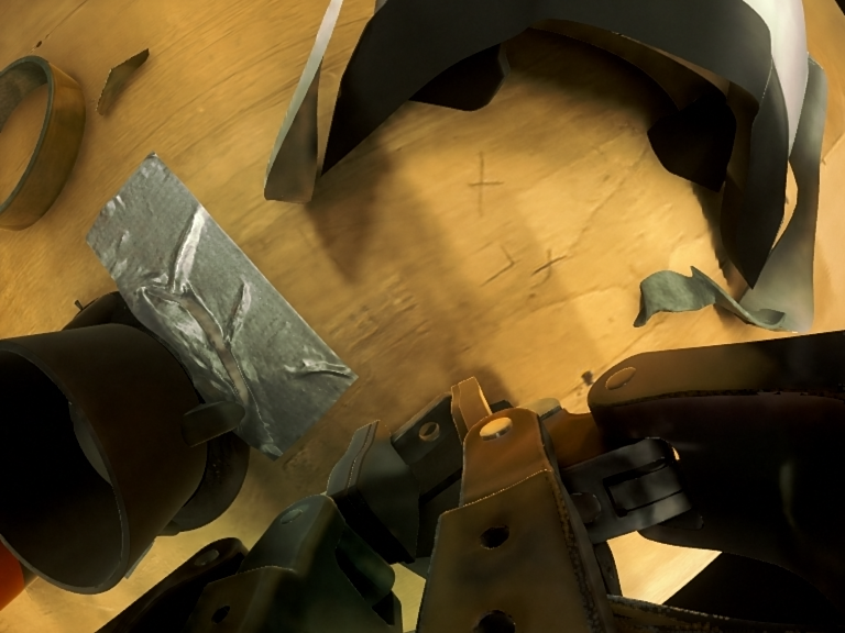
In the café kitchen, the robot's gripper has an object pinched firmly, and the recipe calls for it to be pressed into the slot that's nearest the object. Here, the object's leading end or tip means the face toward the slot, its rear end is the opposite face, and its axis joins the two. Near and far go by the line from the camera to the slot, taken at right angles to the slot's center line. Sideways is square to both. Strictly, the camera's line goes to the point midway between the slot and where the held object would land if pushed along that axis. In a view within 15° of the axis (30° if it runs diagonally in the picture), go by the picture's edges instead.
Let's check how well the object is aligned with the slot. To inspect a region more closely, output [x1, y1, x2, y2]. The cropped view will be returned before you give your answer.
[380, 400, 520, 540]
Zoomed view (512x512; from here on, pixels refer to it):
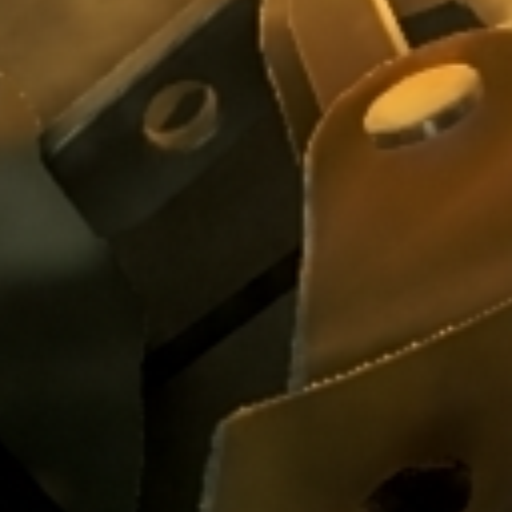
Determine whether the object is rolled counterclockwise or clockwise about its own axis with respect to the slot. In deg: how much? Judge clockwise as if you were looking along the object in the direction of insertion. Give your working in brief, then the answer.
Across its leading end, its midline runs from (104, 242) to (328, 51)
Matched to the slot, that would run from (101, 235) to (333, 56)
So it's rolled about 5° counterclockwise
=> 5° counterclockwise
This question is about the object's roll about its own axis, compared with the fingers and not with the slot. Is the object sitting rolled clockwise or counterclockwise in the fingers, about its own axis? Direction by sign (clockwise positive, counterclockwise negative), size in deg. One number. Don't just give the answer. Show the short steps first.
Across its leading end, its midline runs from (104, 242) to (328, 51)
Square in the fingers, that would run from (98, 222) to (339, 68)
So it's rolled about 13° counterclockwise
=> -13
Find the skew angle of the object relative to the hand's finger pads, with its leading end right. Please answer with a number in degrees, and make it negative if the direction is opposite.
10
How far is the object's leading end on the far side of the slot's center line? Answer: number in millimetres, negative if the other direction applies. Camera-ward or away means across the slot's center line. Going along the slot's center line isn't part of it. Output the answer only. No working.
3.8
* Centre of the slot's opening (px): (275, 282)
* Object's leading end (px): (216, 148)
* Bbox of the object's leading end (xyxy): [99, 42, 336, 253]
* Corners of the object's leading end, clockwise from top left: (99, 231), (321, 42), (336, 60), (109, 253)
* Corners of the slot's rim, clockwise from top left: (142, 359), (396, 169), (414, 196), (153, 390)
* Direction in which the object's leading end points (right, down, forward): [0.59, 0.73, 0.34]
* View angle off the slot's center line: 49°
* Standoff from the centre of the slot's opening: 9.8 mm
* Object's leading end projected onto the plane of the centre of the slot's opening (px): (289, 222)
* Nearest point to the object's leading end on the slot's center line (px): (199, 209)
